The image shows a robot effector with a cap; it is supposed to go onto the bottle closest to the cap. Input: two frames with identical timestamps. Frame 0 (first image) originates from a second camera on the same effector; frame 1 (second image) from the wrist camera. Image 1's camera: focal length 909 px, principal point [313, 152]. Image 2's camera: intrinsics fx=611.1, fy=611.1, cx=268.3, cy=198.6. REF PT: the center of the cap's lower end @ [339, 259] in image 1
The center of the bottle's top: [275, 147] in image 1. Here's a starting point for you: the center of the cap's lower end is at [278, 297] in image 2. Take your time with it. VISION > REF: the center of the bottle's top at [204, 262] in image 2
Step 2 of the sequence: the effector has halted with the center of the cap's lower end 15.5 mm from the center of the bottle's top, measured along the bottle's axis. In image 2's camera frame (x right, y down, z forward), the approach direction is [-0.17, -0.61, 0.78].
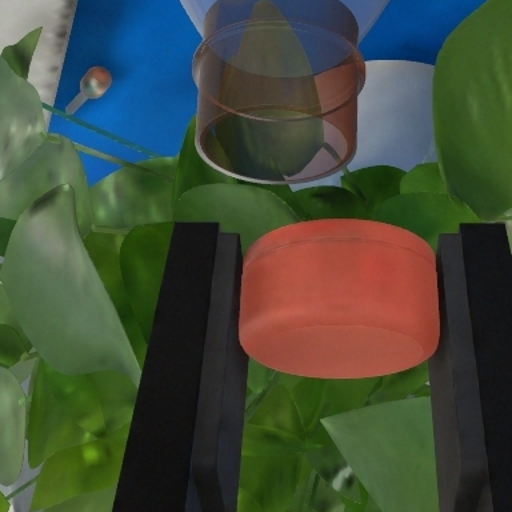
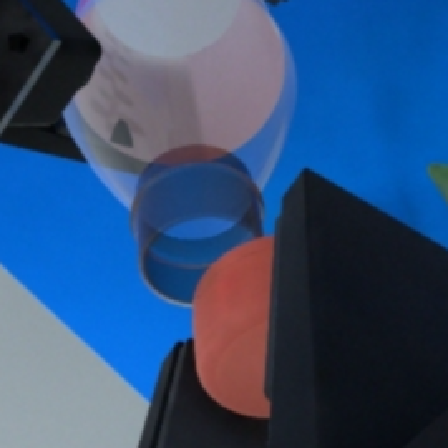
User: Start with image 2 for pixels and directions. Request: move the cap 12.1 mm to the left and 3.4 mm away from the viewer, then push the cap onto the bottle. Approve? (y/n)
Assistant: Yes. It's already straight, so go ahead.
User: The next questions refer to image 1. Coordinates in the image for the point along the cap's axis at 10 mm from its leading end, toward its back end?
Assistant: [339, 321]
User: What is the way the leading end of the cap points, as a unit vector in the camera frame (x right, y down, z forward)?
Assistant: [0.01, -0.86, 0.51]
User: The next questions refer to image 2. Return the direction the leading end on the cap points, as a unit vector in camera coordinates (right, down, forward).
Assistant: [-0.16, -0.59, 0.79]
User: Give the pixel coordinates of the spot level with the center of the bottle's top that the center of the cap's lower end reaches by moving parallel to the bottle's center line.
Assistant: [263, 238]
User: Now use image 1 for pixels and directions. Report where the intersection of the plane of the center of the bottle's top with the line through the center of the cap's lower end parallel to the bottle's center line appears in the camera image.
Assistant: [340, 171]
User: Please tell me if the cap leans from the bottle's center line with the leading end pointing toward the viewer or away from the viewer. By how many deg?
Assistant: away, 1°
